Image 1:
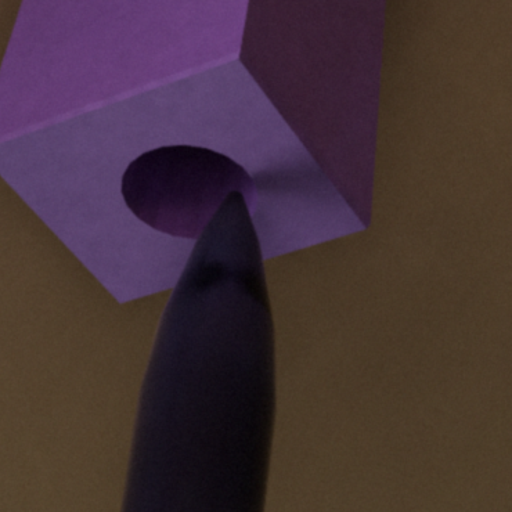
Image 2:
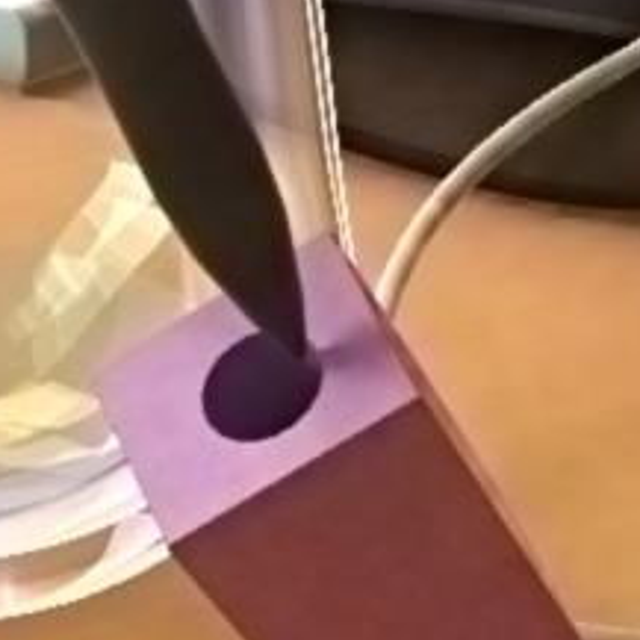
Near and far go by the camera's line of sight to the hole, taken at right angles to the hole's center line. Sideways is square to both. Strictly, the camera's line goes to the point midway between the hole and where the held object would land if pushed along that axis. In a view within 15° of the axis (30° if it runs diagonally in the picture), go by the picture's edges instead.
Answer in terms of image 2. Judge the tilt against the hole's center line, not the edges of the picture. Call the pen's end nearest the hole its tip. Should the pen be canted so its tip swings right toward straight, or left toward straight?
Right

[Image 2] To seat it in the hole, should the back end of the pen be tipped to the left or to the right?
left

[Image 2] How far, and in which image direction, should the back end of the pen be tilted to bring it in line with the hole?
6° to the left

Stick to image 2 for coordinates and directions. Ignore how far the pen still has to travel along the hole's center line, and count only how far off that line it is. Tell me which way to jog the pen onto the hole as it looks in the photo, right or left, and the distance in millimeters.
Left, 4.3 millimeters

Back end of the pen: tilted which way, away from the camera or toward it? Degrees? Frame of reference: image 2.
Away from the camera, 6°
